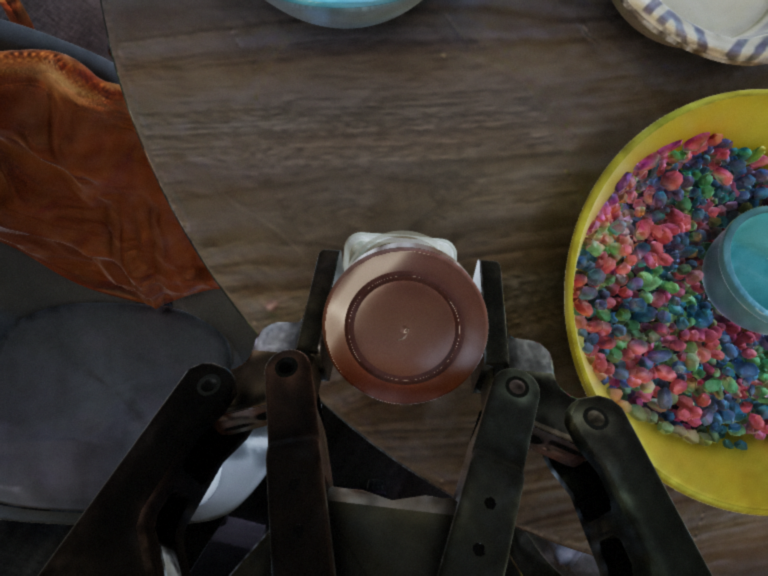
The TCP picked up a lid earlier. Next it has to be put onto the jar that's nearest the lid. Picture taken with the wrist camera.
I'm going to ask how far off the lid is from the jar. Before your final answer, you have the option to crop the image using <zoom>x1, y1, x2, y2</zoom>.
<zoom>280, 220, 550, 490</zoom>
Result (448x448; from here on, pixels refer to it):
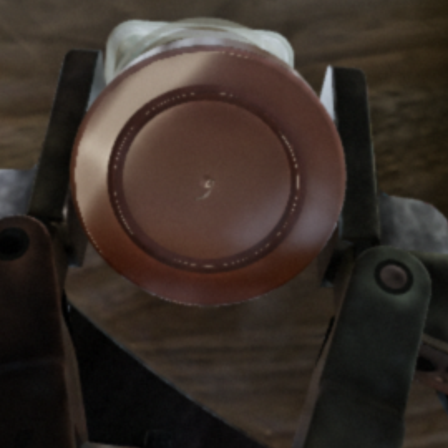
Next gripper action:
Tilt the lid's tail end 6.1 deg right and 14.6 deg up in the image, pivoting on its leading end. Move the lid 7.9 mm up in the image. Then slide it straight on.
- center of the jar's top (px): (204, 117)
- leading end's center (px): (207, 160)
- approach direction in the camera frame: [-0.04, 0.03, 1.00]
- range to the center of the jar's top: 14.6 cm
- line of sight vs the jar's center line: 5.1 deg
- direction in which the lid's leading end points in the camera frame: [0.06, -0.22, 0.97]
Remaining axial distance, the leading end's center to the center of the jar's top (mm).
Can't tell exactly when looking along the axis: about 7 to 22 mm. A side view would settle it.
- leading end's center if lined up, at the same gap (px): (209, 115)
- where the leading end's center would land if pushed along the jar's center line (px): (201, 158)
